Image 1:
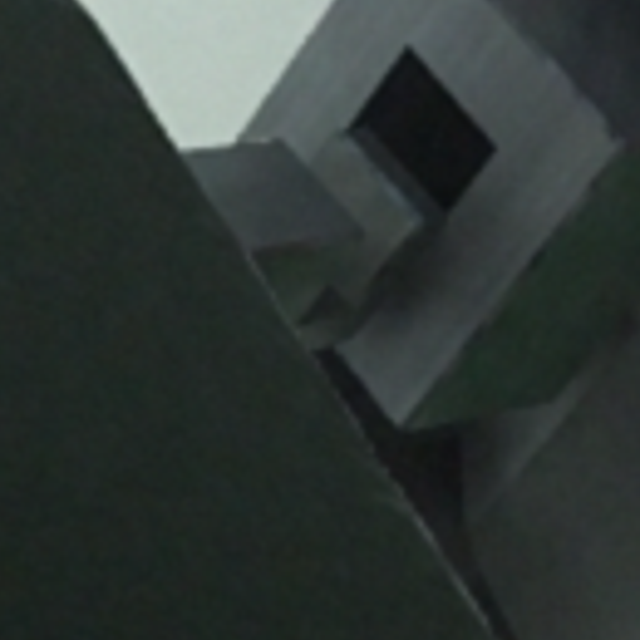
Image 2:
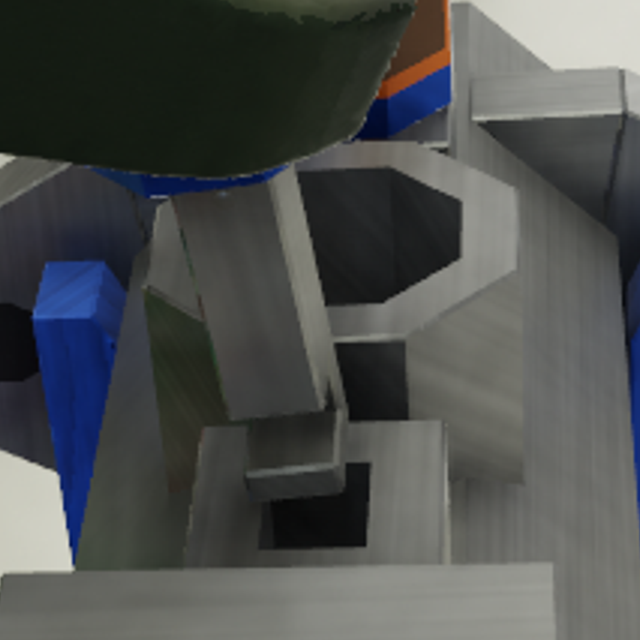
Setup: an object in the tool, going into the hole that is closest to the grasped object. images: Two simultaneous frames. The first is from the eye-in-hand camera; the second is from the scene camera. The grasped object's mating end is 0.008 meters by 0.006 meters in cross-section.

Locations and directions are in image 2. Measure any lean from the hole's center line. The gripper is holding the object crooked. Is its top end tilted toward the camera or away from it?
toward

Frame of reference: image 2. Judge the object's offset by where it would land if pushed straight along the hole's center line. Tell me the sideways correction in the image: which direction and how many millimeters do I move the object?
Right, 1 mm

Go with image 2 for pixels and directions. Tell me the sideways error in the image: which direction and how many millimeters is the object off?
Left, 1 mm

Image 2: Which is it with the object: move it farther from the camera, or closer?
Move it closer to the camera, 3 mm.

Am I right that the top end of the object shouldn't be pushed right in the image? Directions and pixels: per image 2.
No

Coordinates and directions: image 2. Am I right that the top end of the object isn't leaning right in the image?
Yes
